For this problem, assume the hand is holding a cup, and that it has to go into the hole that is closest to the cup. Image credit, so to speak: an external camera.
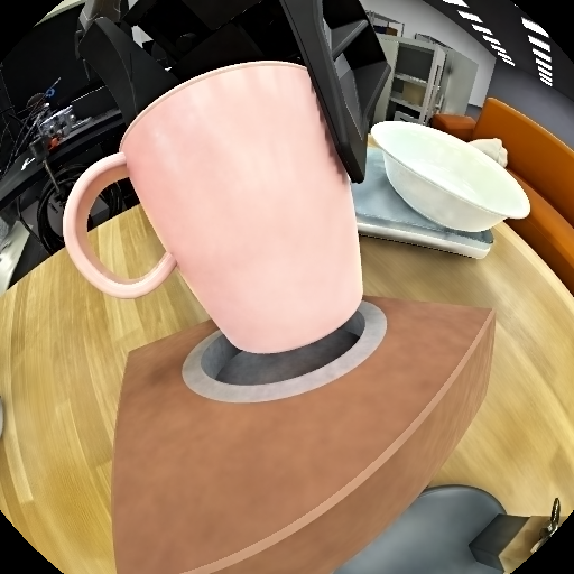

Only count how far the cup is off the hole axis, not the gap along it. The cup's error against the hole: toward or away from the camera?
Away
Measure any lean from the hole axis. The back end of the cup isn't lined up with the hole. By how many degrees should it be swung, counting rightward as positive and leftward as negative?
+6.0°
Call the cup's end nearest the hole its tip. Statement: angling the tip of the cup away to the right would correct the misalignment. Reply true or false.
false
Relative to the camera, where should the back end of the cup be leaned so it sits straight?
Away from the camera
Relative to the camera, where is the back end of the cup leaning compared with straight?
Toward the camera
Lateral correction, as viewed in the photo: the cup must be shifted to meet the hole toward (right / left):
Left
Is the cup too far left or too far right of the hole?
right
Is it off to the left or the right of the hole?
right
